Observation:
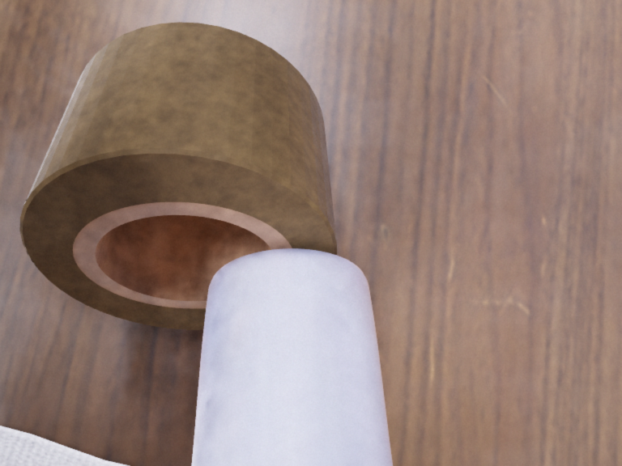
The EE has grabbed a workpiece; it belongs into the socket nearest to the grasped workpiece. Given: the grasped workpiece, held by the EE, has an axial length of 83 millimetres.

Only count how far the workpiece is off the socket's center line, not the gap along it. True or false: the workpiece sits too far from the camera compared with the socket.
True
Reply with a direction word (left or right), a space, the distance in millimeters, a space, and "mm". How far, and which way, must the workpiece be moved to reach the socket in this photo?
left 21.6 mm
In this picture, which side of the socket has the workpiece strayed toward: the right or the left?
It has strayed toward the right.
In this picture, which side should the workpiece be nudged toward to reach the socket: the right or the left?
It should be nudged toward the left.
